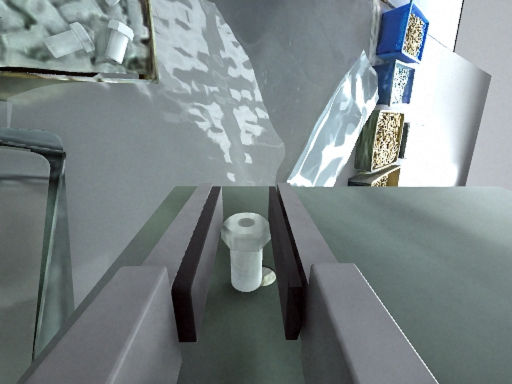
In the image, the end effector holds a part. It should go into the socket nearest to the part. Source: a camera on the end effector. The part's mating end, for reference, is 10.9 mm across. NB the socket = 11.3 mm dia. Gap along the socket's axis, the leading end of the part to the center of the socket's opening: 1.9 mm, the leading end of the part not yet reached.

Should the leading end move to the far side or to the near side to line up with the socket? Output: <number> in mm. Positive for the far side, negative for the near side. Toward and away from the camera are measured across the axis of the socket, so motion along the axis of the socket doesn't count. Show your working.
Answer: Leading end at [246, 281], socket at [261, 275]
Gap along the axis ≈ 1.9 mm
Pushed straight in, it lands at [246, 285]
Its miss has a component of 10.3 px to the near side
Scale that way ≈ 1.93 px/mm
Offset = 10.3 / 1.93 = 5.3 mm
So: 5.3

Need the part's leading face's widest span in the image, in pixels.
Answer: 30 px

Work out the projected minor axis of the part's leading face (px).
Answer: 22 px

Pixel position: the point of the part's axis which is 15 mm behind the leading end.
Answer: [246, 247]

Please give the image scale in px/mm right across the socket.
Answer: 2.6

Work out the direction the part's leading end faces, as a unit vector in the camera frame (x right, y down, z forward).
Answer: [-0.01, 0.92, 0.40]
